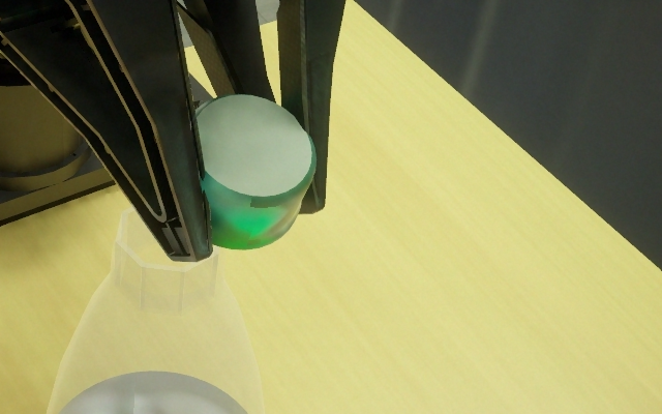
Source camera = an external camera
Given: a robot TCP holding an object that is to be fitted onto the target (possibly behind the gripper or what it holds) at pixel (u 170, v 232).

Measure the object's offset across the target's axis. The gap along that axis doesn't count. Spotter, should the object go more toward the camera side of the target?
Yes

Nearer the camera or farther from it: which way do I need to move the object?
Nearer the camera.

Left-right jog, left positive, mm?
13.3 mm

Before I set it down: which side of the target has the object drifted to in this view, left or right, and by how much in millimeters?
Right, 13.3 millimeters

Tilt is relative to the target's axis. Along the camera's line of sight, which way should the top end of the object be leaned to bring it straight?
Away from the camera

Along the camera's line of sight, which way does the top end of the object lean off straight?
Toward the camera
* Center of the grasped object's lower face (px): (233, 190)
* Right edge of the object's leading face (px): (299, 202)
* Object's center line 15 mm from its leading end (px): (248, 153)
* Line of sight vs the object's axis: 36°
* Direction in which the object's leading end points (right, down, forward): [-0.29, 0.53, 0.80]
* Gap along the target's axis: 5.8 mm
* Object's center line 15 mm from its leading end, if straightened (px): (238, 141)
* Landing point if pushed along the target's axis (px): (230, 208)
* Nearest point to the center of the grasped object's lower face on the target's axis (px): (171, 214)
